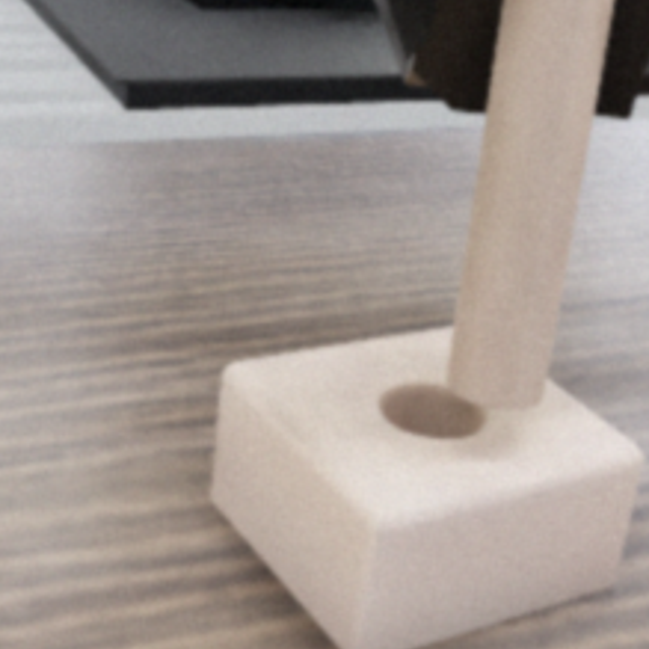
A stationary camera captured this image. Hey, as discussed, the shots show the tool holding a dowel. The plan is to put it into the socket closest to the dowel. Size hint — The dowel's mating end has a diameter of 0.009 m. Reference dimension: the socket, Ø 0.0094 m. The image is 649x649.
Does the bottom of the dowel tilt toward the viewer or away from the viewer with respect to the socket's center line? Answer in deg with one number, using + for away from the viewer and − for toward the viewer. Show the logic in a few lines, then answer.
If it were straight, the dowel would be seen about 62° from end-on
It's seen about 67° from end-on
Its back end leans 67 - 62 = 5° away from the viewer, so its bottom points toward the viewer
So: -5
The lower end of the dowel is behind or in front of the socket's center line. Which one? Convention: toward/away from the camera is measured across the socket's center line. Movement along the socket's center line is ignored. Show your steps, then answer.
Bottom at (494, 389), socket at (433, 407)
Gap along the axis ≈ 4.6 mm
Pushed straight in, it lands at (486, 433)
Its miss has a component of 16.8 px toward the viewer
Scale that way ≈ 5.3 px/mm
Offset = 16.8 / 5.3 = 3.2 mm
So: In front
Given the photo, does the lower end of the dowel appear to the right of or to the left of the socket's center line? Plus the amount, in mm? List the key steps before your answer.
Bottom at (494, 389), socket at (433, 407)
Gap along the axis ≈ 4.6 mm
Pushed straight in, it lands at (486, 433)
Its miss has a component of 56.5 px to the right
Scale that way ≈ 10.87 px/mm
Offset = 56.5 / 10.87 = 5.2 mm
So: 5.2 mm right
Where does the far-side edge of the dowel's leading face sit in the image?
(496, 370)
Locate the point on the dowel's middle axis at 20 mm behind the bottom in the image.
(531, 176)
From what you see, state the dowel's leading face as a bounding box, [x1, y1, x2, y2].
[445, 368, 543, 410]
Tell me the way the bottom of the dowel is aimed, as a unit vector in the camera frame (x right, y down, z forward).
[-0.15, 0.92, 0.36]
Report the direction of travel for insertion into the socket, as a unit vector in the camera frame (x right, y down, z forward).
[-0.14, 0.89, 0.44]
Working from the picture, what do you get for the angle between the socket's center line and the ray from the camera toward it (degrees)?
61
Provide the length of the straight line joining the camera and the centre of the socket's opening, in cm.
14.4 cm
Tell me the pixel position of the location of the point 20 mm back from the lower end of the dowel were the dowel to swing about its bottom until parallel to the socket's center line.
(532, 182)
